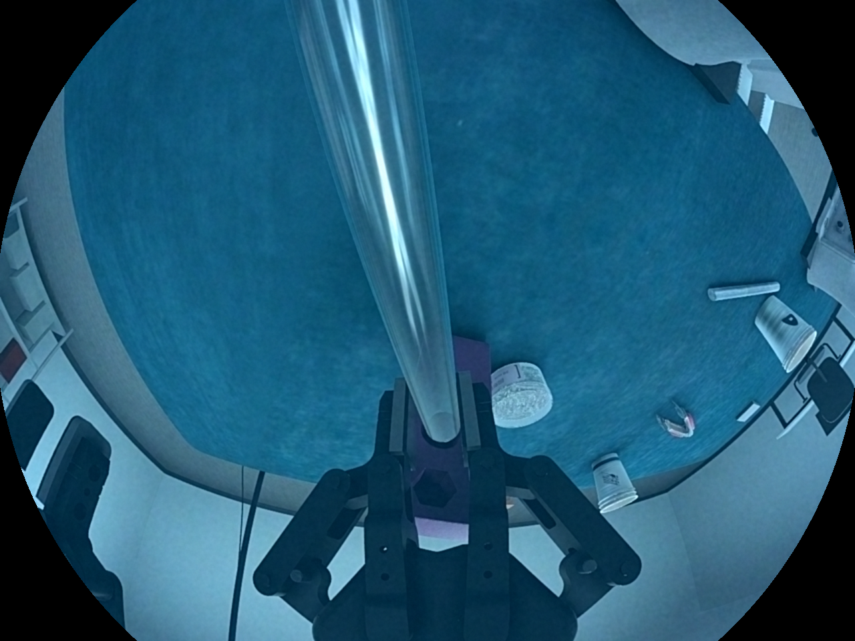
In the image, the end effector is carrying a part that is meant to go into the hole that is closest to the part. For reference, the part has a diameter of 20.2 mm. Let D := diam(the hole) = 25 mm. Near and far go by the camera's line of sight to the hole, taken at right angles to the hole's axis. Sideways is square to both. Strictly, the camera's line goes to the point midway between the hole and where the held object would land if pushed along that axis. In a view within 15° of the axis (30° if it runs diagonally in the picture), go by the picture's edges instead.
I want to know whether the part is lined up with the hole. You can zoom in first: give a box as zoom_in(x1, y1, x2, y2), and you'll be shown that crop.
zoom_in(380, 300, 560, 480)
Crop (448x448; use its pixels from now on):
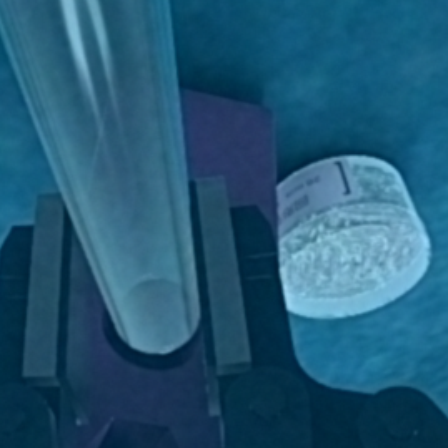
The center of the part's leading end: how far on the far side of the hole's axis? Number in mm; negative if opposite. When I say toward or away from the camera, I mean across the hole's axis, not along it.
-0.5
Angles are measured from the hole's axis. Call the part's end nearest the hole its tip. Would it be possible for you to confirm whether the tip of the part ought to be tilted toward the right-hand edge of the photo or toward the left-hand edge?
It ought to be tilted toward the left-hand edge.
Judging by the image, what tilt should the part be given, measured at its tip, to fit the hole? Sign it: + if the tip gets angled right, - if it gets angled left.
-12°
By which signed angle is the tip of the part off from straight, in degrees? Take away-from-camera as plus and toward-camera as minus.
+19°
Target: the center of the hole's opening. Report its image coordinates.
(152, 324)
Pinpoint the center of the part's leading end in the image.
(156, 313)
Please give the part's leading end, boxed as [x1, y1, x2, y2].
[113, 274, 199, 354]
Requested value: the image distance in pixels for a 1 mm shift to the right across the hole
4.2
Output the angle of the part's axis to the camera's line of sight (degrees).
20
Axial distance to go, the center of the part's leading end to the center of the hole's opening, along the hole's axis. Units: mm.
5.6 mm
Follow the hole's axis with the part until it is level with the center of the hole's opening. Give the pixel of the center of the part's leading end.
(151, 325)
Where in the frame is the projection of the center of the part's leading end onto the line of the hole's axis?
(158, 312)
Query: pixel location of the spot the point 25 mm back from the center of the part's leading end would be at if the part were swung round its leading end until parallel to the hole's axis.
(184, 252)
